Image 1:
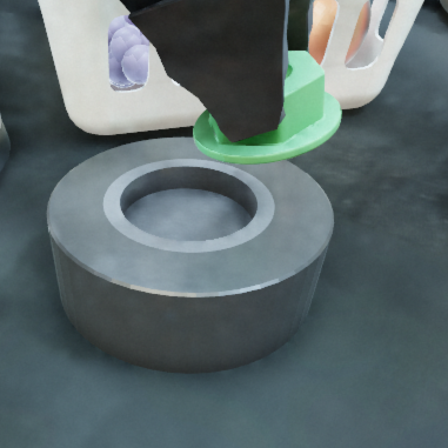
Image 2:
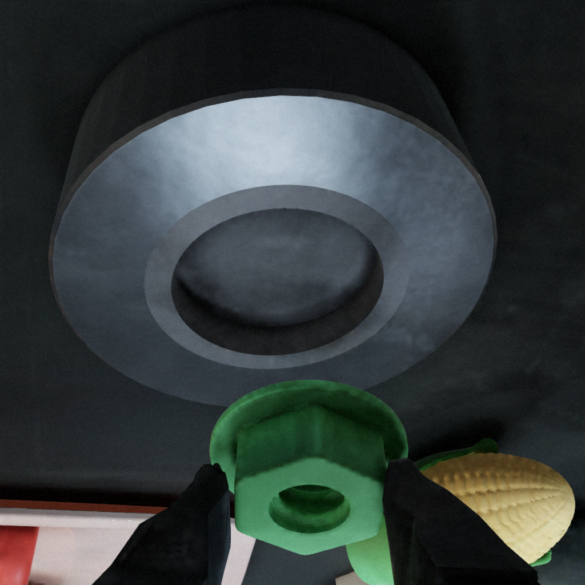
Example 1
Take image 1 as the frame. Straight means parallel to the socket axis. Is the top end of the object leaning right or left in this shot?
Left.

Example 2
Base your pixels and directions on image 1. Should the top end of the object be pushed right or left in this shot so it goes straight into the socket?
Right.

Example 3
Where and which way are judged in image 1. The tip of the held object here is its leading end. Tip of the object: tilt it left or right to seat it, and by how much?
Left by 11.4°

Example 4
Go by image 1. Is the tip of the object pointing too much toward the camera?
No

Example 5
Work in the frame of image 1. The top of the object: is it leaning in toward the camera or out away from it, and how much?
In toward the camera, 3.0 degrees

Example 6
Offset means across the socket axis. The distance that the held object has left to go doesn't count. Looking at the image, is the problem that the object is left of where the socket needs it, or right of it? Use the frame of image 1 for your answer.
It's right of it.

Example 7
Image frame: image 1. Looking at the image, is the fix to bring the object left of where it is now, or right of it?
The fix is to bring it left.
